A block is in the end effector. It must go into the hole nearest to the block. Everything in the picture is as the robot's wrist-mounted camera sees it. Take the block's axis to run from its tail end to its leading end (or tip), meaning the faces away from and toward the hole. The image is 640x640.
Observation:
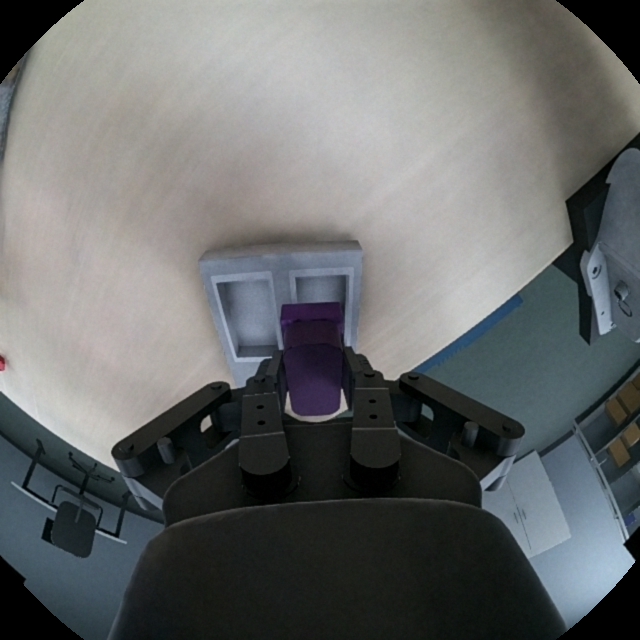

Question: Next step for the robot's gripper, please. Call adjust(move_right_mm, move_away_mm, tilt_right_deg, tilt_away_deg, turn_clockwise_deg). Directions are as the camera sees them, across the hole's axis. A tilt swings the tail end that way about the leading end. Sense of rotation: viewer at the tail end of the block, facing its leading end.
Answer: adjust(7.6, -2.5, 0, -1, -1)
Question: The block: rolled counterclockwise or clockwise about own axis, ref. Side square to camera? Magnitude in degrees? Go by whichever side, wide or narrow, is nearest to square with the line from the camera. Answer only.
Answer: 0°
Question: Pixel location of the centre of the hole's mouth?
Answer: [322, 319]
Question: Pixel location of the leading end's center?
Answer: [312, 345]
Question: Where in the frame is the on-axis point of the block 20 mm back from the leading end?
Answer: [313, 369]
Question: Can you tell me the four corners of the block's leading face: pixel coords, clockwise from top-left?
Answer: [281, 303], [340, 300], [336, 377], [291, 379]
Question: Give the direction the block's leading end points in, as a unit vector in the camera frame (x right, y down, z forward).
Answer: [-0.06, -0.61, 0.79]
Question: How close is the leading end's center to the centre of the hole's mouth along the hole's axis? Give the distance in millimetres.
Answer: 23 mm
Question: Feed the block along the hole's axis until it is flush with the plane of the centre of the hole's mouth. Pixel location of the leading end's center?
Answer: [311, 322]
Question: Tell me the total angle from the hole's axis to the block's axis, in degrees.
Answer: 1°
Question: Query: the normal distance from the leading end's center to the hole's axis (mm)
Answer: 8 mm
